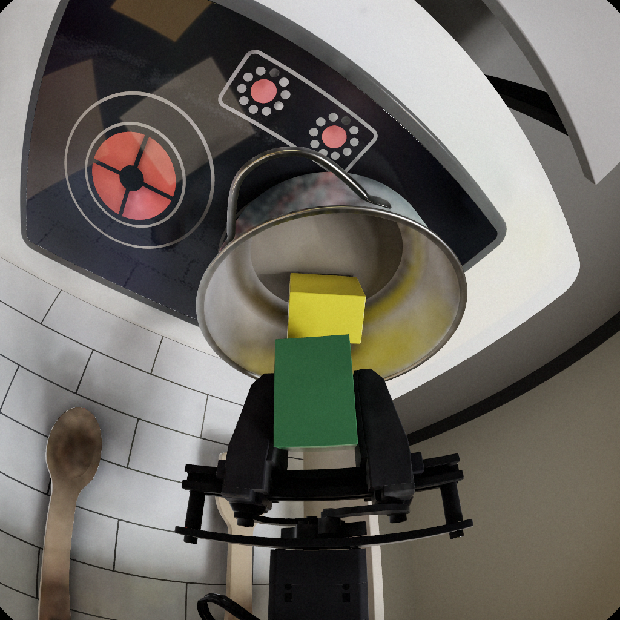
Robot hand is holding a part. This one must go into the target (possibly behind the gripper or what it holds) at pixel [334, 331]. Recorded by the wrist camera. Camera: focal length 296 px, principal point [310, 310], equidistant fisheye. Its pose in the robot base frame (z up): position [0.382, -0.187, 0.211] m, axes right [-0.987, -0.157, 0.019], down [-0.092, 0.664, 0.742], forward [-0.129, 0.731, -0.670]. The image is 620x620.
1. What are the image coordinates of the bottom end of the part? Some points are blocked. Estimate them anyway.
[316, 356]
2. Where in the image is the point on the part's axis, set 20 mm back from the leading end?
[318, 404]
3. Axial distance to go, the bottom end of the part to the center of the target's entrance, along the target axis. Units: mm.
14 mm
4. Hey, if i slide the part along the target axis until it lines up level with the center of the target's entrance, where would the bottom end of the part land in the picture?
[315, 329]
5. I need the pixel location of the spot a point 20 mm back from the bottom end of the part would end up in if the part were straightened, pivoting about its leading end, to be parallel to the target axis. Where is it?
[318, 401]
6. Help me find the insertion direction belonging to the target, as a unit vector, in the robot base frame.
[0.00, 0.00, -1.00]
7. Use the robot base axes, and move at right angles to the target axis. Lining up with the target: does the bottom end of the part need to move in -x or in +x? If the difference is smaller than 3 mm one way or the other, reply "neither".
-x
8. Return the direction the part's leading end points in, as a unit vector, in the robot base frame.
[0.04, -0.20, -0.98]
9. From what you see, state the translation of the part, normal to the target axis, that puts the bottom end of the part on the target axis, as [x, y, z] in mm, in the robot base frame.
[-8.5, 0.2, 0.0]
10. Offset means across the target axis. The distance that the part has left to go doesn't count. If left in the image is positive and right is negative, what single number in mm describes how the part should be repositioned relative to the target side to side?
-8 mm
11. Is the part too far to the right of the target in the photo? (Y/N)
N
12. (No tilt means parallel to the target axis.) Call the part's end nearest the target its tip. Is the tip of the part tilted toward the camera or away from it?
toward
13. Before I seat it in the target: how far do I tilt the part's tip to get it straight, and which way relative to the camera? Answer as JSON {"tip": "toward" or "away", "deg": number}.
{"tip": "away", "deg": 12}
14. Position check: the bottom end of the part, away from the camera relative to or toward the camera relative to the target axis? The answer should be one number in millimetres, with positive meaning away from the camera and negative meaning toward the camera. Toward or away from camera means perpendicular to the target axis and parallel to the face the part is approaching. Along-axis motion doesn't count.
-2
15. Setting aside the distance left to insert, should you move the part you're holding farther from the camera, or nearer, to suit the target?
Farther
